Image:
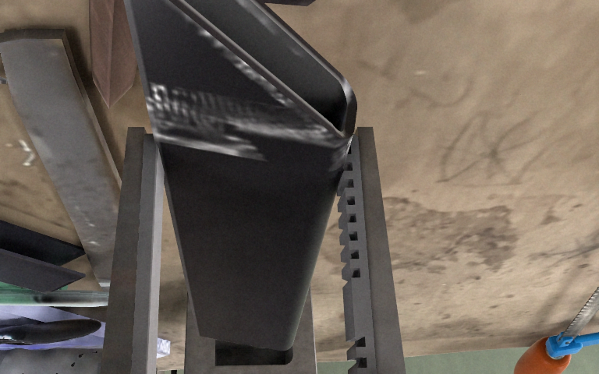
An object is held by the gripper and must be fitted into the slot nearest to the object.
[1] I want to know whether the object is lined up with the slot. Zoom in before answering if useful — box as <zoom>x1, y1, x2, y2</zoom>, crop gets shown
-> <zoom>100, 74, 400, 374</zoom>
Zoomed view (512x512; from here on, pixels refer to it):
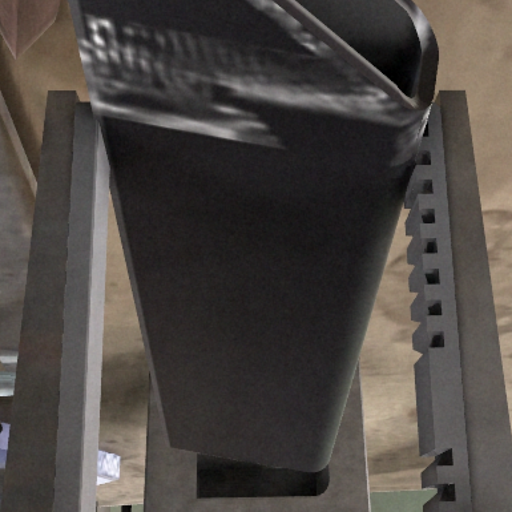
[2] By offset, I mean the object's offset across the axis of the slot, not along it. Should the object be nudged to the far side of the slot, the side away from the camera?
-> Yes
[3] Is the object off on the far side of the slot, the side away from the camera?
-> No
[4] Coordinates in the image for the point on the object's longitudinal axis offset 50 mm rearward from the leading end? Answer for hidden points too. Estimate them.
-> (255, 362)
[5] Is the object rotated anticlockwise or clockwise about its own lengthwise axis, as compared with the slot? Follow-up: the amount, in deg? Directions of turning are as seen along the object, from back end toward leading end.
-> clockwise, 12.2°
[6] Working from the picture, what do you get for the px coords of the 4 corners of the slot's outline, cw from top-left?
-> (197, 445), (327, 444), (330, 495), (196, 498)
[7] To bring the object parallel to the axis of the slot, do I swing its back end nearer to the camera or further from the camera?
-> further
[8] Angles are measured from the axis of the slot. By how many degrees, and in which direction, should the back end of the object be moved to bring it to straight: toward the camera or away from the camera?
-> 1.7°, away from the camera
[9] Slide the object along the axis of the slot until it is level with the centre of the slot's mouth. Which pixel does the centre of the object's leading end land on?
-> (233, 499)
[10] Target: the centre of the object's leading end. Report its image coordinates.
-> (253, 431)
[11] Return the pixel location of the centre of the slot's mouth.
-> (263, 470)
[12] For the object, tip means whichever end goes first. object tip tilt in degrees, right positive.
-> 4.1
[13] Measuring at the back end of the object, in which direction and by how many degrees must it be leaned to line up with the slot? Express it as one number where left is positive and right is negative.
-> -4.1°
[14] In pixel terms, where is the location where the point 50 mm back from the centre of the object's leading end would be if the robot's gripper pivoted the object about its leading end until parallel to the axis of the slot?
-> (273, 361)
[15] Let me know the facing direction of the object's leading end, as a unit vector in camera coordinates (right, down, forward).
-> [-0.09, 0.51, 0.86]
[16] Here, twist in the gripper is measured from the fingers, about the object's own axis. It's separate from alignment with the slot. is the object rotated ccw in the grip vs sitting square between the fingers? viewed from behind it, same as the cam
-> no
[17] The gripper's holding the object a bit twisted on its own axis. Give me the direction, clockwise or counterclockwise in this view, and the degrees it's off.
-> Clockwise, 11.9°
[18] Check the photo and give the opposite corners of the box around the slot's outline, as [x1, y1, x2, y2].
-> [196, 444, 330, 498]
